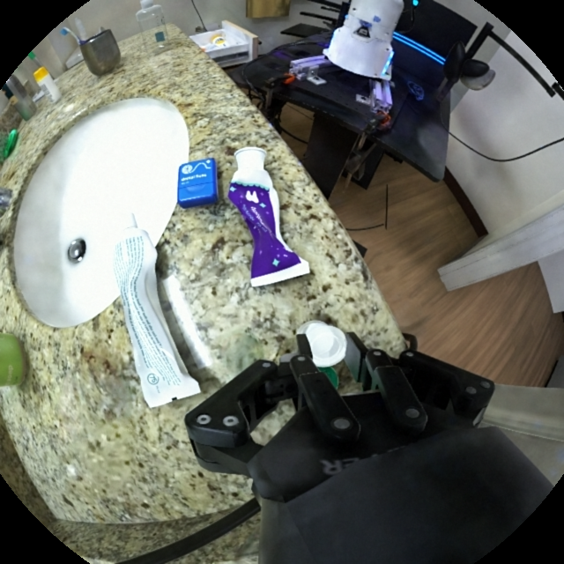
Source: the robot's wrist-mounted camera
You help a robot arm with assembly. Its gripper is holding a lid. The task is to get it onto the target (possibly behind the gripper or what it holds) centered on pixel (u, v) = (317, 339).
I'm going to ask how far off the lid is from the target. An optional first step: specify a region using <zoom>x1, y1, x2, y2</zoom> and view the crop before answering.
<zoom>260, 290, 360, 390</zoom>
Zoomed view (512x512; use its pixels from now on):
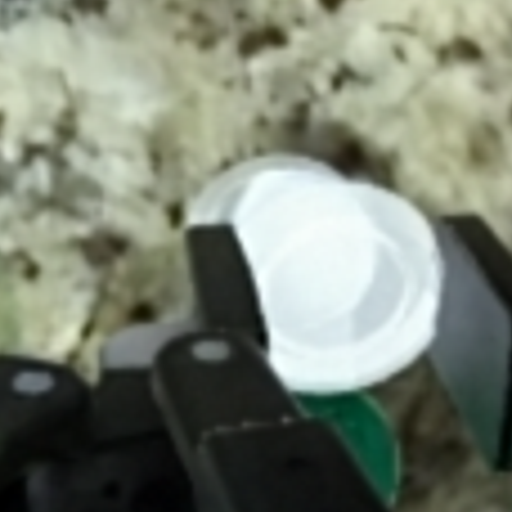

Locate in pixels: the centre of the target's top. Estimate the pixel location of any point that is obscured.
(291, 251)

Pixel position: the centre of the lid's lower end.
(329, 277)

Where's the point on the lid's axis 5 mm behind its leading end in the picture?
(335, 298)

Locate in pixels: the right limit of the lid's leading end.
(437, 277)

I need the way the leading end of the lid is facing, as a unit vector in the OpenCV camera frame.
[0.00, -0.35, 0.94]

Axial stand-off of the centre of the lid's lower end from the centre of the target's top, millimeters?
Unclear from nearly end-on: roughly 1 to 21 mm. A look from the side would settle it.

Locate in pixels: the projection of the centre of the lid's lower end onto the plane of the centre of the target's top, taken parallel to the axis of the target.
(302, 274)

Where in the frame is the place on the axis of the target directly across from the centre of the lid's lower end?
(318, 252)

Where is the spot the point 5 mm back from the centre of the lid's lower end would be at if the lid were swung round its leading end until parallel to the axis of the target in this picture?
(339, 278)

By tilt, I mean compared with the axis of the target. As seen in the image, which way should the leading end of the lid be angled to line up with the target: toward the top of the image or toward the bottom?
bottom

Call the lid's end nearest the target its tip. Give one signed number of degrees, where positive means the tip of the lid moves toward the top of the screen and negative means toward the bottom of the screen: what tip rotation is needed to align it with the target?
-34

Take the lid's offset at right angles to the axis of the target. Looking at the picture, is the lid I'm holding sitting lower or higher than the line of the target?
lower

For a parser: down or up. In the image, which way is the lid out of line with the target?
down
